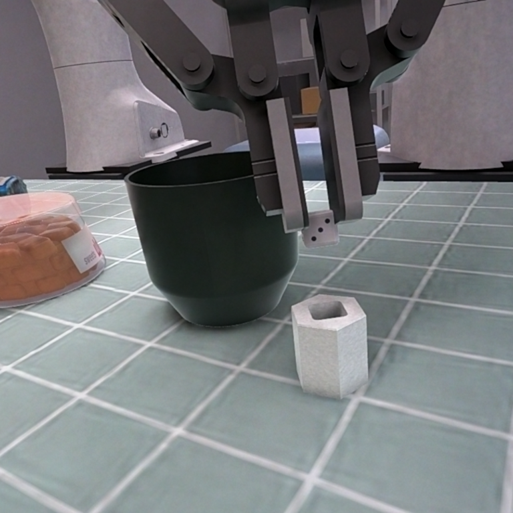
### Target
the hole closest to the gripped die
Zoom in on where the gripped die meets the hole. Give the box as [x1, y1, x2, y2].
[230, 160, 420, 350]
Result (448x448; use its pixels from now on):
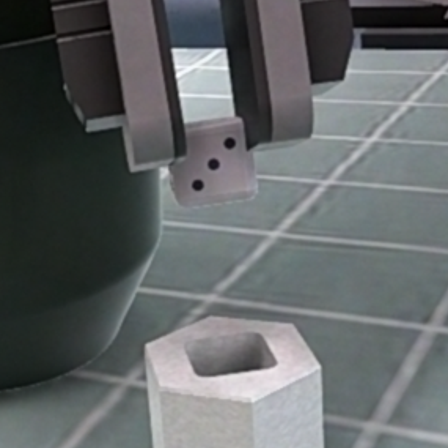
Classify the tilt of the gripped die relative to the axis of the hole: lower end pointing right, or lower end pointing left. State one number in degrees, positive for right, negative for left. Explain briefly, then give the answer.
Lower end at [214, 201]
10 mm back along its center line: [205, 130]
If it were straight, that would be at [210, 133]
The difference has a component of 4.8 px left
At about 7.29 px/mm, that's 4.8 / 7.29 = 0.7 mm
Its upper end leans asin(0.7 / 10) = 4° that way, so its lower end points right
Final answer: 4
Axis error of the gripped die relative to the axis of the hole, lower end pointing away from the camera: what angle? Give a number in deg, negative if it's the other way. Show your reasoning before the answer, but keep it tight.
If it were straight, the gripped die would be seen about 70° from end-on
It's seen about 83° from end-on
Its upper end leans 83 - 70 = 13° away from the camera, so its lower end points toward the camera
Final answer: -13
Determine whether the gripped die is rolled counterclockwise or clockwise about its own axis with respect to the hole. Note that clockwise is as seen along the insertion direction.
clockwise
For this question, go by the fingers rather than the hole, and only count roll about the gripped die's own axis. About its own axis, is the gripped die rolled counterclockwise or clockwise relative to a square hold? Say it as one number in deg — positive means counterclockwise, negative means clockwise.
-1
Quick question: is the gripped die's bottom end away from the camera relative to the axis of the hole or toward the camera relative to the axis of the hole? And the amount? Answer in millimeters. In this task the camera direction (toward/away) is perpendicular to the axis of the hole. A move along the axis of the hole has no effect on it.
1.5 mm away
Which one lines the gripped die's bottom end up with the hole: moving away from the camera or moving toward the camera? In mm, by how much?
1.5 mm toward
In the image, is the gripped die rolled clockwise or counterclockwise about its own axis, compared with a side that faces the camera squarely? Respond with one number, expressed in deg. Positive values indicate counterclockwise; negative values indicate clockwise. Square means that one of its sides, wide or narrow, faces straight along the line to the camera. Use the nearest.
5
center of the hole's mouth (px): [229, 353]
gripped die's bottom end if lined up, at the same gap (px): [219, 205]
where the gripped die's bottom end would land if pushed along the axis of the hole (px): [224, 349]
